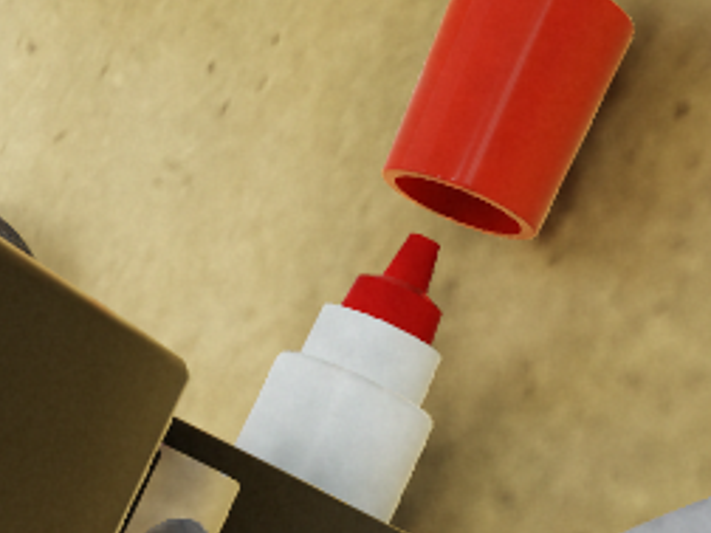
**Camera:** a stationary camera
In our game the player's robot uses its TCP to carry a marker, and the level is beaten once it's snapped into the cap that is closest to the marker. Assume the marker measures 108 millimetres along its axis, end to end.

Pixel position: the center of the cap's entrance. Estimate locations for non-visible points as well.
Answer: (457, 205)
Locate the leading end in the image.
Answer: (425, 240)
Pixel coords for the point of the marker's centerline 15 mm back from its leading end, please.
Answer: (360, 377)
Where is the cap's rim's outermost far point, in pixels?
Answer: (451, 218)
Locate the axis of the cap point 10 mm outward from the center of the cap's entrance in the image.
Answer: (417, 296)
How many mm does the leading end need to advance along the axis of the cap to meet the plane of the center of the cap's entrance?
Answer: 4.8 mm
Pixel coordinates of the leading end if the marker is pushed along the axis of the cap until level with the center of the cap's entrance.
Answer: (444, 195)
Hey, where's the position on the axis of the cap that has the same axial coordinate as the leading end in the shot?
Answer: (438, 249)
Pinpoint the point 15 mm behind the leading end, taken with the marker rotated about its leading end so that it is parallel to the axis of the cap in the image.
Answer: (363, 379)
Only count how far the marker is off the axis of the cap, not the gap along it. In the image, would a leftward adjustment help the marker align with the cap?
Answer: No
